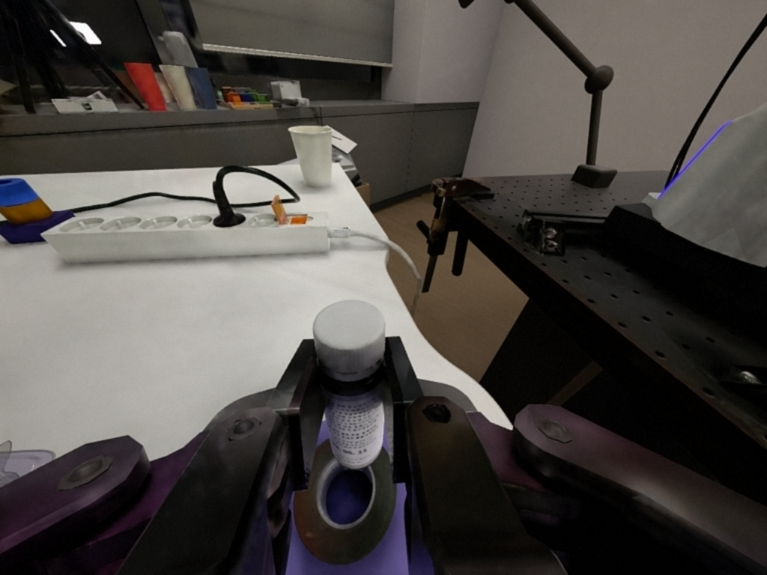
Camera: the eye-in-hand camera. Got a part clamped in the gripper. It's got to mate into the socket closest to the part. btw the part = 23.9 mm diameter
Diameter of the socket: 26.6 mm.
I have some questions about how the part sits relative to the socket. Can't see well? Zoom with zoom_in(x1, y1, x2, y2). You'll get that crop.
zoom_in(270, 285, 560, 575)
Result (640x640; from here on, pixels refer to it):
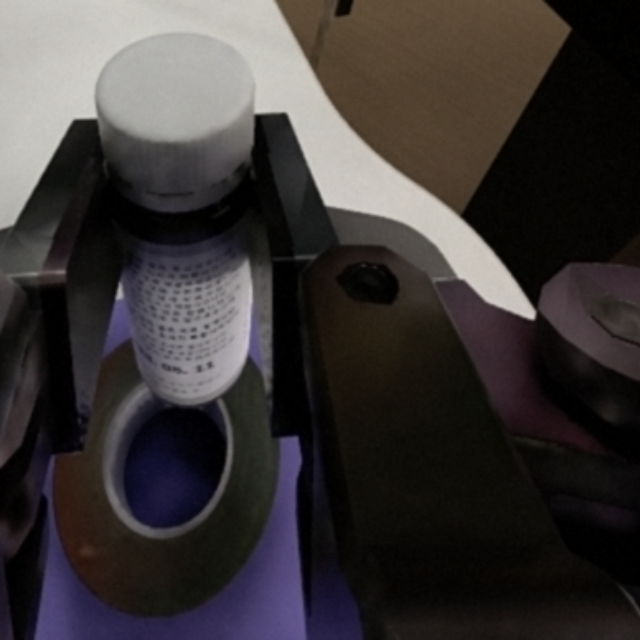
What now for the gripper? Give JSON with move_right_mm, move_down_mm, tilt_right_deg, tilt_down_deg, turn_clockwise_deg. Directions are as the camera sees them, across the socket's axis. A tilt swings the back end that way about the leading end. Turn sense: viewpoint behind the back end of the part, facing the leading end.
{"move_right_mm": -5.6, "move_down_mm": 12.5, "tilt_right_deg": 0, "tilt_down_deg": 5, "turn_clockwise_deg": 0}
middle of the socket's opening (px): (168, 446)
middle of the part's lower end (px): (193, 345)
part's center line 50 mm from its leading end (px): (184, 206)
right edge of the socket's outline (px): (227, 447)
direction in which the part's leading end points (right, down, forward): [-0.03, 0.82, 0.57]
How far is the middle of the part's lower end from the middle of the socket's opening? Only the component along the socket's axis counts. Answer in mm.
Hard to tell when looking along the axis: probably 22 to 39 mm. A side view would help.
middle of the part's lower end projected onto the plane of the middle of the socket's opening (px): (196, 382)
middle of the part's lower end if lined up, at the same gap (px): (160, 417)
